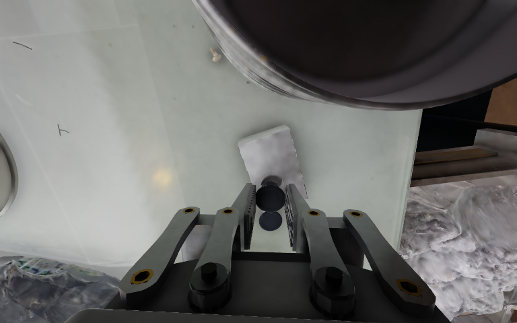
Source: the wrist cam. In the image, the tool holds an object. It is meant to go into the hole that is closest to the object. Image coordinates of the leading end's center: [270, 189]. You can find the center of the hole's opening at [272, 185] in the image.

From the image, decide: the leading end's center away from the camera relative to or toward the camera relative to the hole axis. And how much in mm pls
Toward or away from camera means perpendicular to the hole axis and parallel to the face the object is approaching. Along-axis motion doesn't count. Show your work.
Leading end at [270, 189], hole at [272, 185]
Gap along the axis ≈ 11.4 mm
Pushed straight in, it lands at [268, 183]
Its miss has a component of 2.7 px toward the camera
Scale that way ≈ 0.96 px/mm
Offset = 2.7 / 0.96 = 2.8 mm
Answer: 2.8 mm toward
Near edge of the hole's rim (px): [269, 175]
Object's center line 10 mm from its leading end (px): [270, 195]
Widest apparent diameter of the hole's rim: 23 px
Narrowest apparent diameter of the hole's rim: 21 px
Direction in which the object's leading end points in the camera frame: [0.05, -0.36, 0.93]
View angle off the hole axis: 27 degrees
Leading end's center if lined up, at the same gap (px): [274, 191]
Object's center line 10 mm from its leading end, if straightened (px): [271, 194]
